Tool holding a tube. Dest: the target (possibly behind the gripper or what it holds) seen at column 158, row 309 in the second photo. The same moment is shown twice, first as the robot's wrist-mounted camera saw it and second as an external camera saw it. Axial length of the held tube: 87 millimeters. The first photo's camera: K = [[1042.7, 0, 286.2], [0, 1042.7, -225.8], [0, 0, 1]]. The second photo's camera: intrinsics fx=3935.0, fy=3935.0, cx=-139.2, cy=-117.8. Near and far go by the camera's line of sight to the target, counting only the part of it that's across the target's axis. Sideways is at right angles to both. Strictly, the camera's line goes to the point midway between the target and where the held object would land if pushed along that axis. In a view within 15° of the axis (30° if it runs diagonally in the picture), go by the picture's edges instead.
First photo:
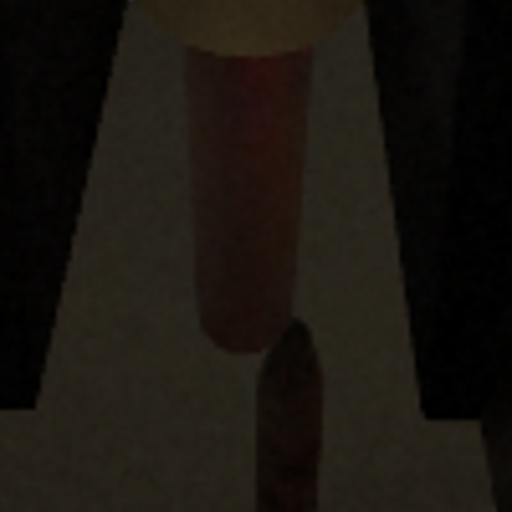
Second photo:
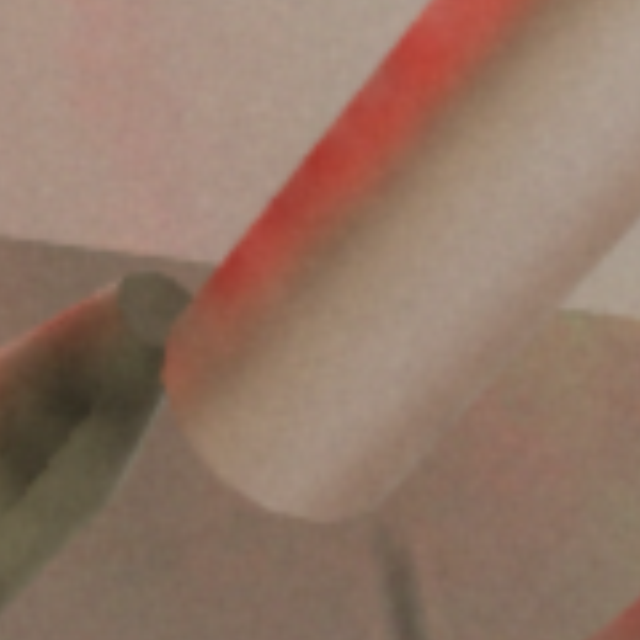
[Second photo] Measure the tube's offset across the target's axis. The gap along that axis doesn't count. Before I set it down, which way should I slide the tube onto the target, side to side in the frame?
Left

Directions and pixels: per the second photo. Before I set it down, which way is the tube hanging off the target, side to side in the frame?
Right

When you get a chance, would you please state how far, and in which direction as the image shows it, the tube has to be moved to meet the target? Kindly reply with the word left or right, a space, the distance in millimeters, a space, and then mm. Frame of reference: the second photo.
left 7 mm

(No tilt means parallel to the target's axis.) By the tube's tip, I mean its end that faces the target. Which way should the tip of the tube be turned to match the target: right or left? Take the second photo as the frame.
Left

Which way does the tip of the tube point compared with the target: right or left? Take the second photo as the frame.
Right

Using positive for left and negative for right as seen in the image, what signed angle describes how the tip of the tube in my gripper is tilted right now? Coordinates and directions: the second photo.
-4°

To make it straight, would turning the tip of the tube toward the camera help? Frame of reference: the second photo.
No
